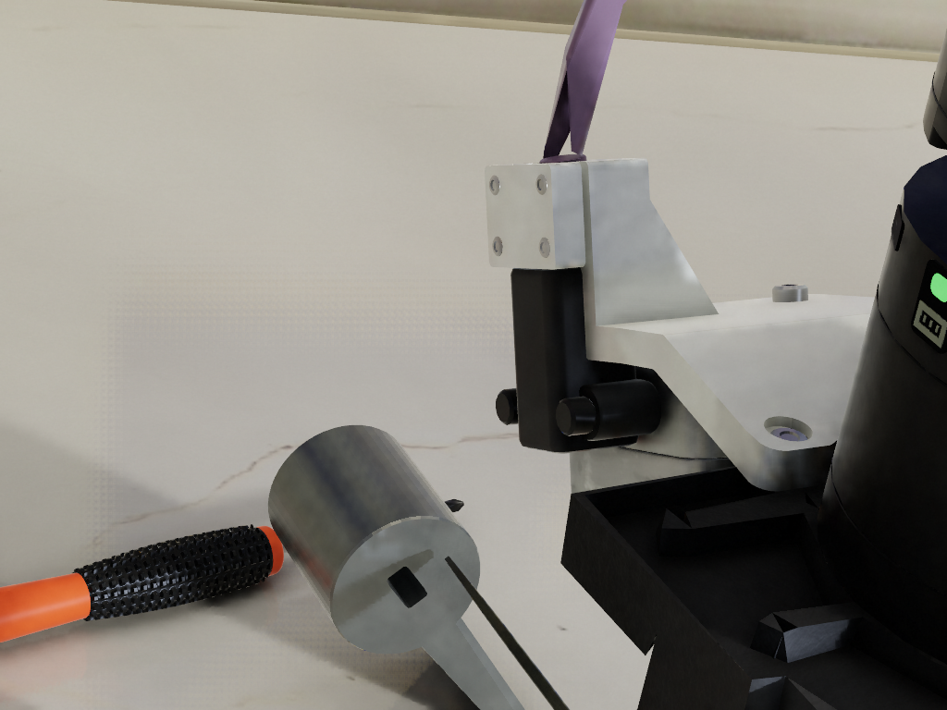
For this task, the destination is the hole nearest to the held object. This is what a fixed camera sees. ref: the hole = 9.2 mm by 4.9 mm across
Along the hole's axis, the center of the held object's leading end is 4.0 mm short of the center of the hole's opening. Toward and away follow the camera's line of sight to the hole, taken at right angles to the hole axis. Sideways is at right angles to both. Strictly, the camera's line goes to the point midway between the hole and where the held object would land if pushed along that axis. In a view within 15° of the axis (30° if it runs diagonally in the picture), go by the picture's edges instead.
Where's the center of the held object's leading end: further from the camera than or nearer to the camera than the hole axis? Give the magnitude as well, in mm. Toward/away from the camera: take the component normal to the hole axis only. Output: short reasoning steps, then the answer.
Leading end at (448, 559), hole at (407, 587)
Gap along the axis ≈ 4.0 mm
Pushed straight in, it lands at (439, 548)
Its miss has a component of 12.7 px nearer to the camera
Scale that way ≈ 4.05 px/mm
Offset = 12.7 / 4.05 = 3.1 mm
Answer: 3.1 mm nearer
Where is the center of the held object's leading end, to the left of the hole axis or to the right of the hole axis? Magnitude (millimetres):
9.3 mm right
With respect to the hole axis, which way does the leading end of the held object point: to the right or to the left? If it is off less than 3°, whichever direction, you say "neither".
neither
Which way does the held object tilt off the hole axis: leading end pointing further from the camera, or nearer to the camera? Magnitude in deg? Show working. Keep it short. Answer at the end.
Leading end at (448, 559)
30 mm back along its center line: (518, 653)
If it were straight, that would be at (514, 649)
The difference has a component of 5.9 px further from the camera
At about 4.13 px/mm, that's 5.9 / 4.13 = 1.4 mm
Its tail end leans asin(1.4 / 30) = 3° that way, so its leading end points nearer to the camera
Answer: 3° nearer
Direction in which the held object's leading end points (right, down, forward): [-0.42, -0.49, 0.76]
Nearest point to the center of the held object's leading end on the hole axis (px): (415, 598)
